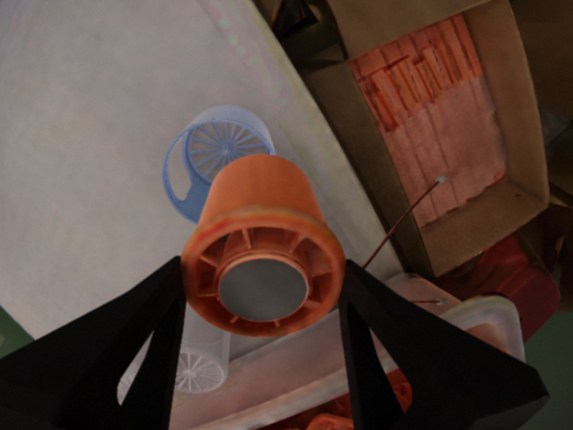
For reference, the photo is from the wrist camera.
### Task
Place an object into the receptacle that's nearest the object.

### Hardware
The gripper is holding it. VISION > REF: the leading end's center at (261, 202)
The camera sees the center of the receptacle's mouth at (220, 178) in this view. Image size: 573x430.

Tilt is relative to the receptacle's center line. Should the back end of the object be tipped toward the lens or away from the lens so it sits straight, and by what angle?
Toward the lens, 5.6°
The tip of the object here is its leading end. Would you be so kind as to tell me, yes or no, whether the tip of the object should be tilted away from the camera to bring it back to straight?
Yes
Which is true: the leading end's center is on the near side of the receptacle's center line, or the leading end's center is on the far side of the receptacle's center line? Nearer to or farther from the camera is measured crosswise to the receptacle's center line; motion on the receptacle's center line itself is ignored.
far side
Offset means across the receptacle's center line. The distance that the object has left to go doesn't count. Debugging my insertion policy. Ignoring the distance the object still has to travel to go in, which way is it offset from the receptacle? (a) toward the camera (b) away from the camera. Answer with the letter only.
b
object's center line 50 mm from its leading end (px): (262, 274)
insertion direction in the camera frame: [-0.04, -0.42, 0.91]
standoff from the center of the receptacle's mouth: 0.0044 m
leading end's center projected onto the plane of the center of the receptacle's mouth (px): (261, 198)
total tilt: 5.6 degrees
